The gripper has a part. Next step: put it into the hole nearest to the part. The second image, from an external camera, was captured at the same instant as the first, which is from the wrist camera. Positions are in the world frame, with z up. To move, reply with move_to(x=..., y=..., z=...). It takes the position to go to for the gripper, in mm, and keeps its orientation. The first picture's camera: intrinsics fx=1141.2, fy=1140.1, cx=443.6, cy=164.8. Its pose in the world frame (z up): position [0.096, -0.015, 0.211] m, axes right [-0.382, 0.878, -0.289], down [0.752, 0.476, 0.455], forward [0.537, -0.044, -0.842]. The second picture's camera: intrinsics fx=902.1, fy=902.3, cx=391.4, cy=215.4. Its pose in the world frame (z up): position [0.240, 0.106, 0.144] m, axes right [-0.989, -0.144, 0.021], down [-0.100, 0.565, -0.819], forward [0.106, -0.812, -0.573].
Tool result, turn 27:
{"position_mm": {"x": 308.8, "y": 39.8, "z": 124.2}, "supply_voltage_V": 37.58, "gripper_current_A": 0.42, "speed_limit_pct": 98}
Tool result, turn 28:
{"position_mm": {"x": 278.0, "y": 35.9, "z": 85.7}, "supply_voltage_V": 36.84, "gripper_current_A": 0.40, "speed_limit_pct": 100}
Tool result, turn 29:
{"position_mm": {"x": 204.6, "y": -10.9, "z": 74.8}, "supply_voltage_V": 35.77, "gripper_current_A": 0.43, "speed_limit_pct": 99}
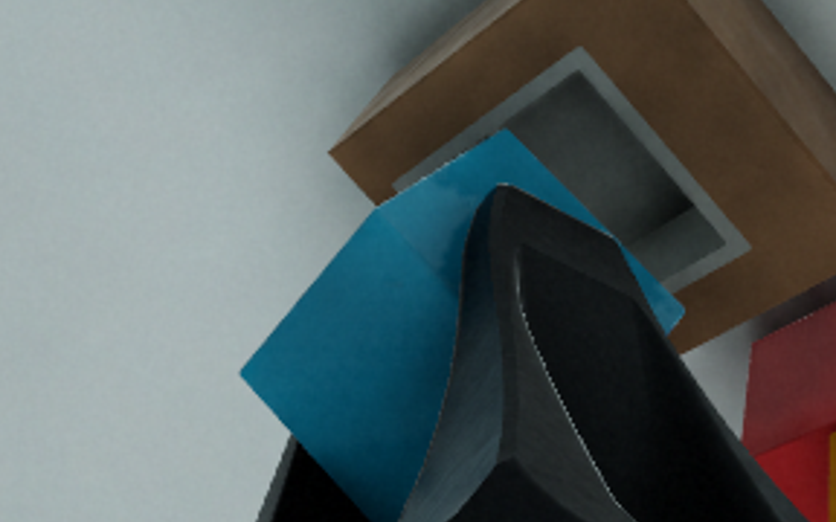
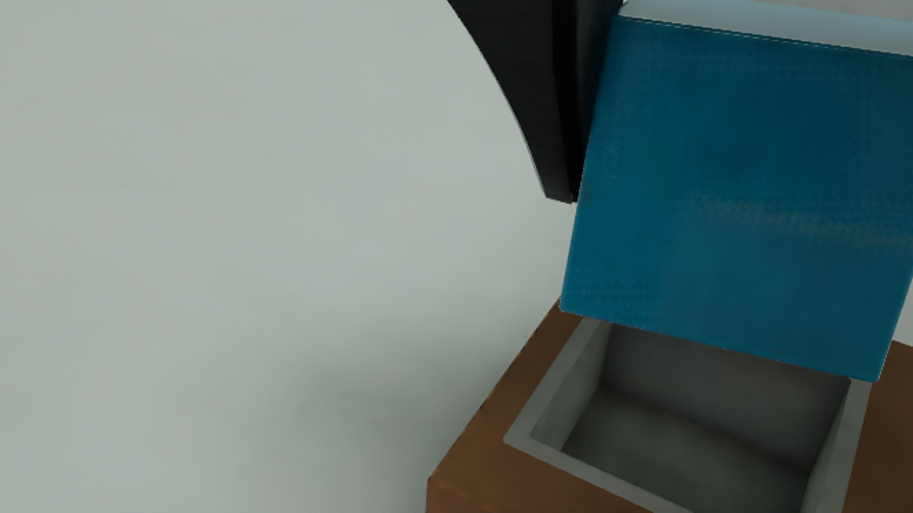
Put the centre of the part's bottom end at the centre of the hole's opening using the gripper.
move_to(x=202.2, y=-9.2, z=52.0)

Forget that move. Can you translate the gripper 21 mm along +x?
move_to(x=225.6, y=-10.9, z=74.8)

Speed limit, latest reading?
99%

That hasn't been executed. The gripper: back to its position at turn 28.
move_to(x=278.0, y=35.9, z=85.7)
